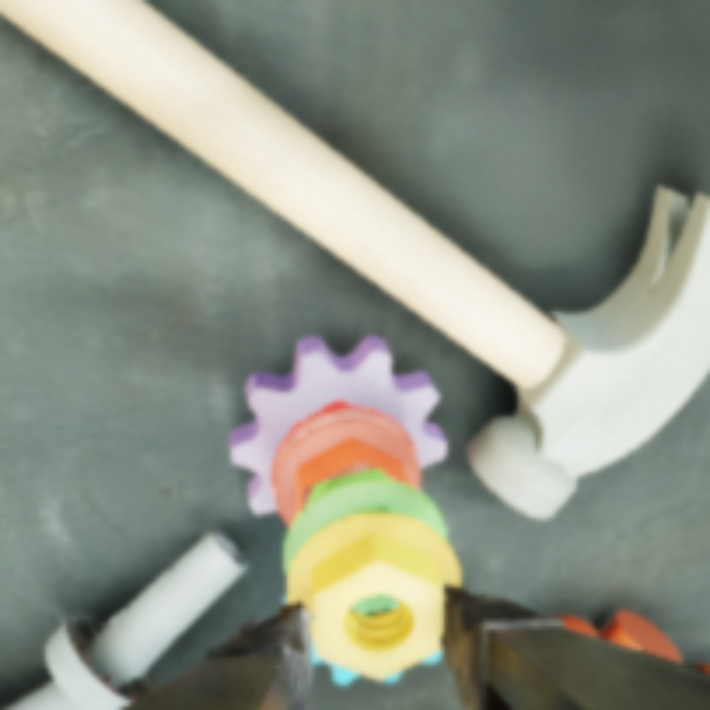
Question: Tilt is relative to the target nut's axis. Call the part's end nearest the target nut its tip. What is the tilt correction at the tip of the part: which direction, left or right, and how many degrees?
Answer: Left, 4°

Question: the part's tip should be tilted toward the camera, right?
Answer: yes
